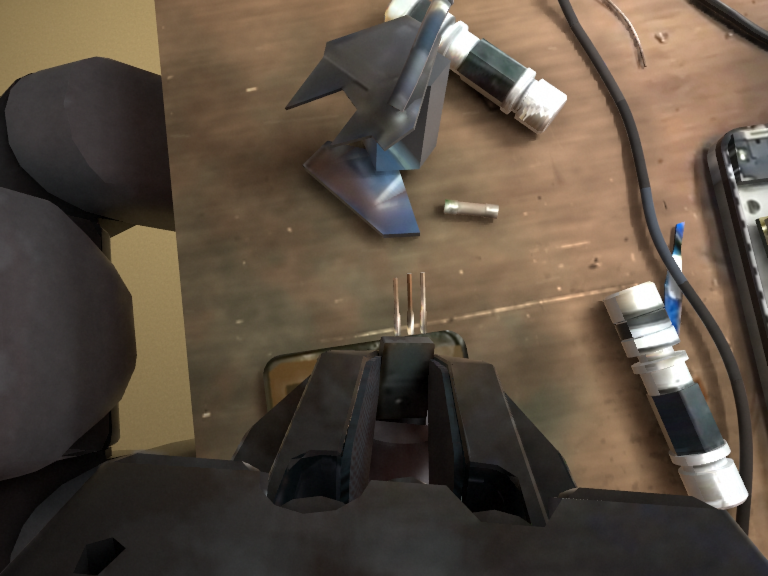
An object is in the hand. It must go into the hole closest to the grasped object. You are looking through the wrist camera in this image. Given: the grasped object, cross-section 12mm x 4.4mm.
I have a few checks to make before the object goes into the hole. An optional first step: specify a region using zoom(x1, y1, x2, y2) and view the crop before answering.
zoom(270, 270, 490, 490)
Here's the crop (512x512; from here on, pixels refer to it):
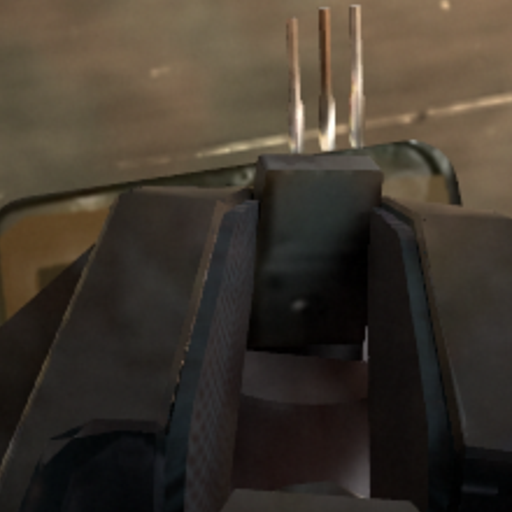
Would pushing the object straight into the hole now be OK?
Not yet. Roll the object 15° clockwise, as seen from its rear end. Then guide it straight in.
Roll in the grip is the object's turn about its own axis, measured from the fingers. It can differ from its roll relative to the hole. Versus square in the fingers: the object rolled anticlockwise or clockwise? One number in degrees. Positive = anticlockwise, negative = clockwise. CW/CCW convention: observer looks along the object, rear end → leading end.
13
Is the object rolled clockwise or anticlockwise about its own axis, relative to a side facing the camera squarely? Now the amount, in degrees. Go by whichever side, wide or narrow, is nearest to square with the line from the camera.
Anticlockwise, 14°
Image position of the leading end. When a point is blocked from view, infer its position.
(299, 335)
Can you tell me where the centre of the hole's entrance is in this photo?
(296, 342)
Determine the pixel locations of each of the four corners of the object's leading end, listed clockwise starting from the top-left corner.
(234, 325), (353, 323), (364, 344), (241, 347)
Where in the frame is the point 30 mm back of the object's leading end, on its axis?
(323, 23)
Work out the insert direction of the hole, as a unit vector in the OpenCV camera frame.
[-0.06, 0.98, 0.20]
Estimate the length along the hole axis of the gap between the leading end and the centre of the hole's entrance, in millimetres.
0.7 mm
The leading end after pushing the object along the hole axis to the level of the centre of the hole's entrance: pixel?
(298, 341)
